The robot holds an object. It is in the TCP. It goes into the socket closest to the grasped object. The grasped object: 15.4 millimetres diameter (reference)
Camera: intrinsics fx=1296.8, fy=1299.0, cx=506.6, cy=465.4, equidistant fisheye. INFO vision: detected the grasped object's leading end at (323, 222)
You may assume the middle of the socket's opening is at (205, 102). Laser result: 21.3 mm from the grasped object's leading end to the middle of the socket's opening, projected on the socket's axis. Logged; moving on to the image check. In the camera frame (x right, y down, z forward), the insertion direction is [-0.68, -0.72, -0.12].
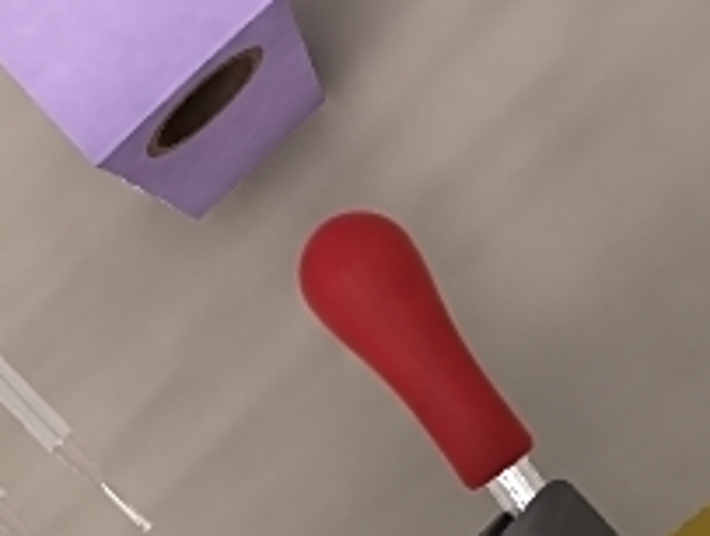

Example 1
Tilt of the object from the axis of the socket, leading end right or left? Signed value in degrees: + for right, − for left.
7
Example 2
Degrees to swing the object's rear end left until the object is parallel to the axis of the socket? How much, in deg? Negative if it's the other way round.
-7
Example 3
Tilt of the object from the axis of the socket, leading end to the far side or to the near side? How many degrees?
0°
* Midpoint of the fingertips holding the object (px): (562, 529)
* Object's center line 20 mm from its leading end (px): (419, 352)
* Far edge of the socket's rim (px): (216, 113)
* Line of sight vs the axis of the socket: 76°
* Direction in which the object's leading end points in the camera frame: [-0.59, -0.80, -0.12]
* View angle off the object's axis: 83°
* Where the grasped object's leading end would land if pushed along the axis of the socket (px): (208, 101)
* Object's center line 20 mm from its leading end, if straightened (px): (433, 340)
